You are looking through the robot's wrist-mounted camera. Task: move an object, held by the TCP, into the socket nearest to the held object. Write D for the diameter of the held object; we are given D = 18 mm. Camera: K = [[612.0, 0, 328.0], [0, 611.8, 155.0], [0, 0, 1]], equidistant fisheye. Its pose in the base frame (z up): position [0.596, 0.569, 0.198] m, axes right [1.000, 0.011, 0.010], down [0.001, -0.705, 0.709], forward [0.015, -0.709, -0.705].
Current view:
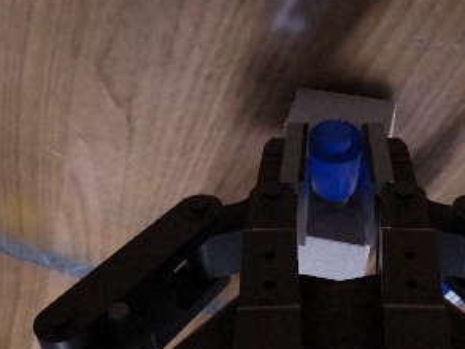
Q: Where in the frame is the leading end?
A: (334, 182)
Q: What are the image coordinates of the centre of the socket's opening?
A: (319, 192)
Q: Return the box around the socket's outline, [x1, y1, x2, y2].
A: [290, 171, 348, 215]
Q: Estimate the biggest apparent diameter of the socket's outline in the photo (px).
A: 58
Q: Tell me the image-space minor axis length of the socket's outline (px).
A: 44
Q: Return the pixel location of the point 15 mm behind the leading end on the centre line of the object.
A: (335, 157)
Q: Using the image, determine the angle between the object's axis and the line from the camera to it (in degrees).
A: 34
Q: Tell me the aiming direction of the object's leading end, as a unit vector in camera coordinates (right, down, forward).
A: [-0.01, 0.59, 0.81]
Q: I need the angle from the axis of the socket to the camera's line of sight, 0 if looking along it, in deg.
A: 41
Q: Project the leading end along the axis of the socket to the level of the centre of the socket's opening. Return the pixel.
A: (334, 189)
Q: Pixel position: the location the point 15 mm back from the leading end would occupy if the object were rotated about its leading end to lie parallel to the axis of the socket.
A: (335, 151)
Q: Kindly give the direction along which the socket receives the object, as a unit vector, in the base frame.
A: [-0.01, -1.00, 0.00]
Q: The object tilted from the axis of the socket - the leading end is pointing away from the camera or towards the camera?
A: Away
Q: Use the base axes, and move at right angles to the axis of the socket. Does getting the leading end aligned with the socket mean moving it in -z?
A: No
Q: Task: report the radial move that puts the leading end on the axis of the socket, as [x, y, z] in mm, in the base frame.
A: [-5.1, 0.0, 1.9]
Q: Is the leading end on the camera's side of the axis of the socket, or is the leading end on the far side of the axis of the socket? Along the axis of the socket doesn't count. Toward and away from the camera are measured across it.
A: Far side
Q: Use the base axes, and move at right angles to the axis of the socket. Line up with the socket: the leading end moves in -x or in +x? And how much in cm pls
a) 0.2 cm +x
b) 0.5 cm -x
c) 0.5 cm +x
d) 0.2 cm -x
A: b
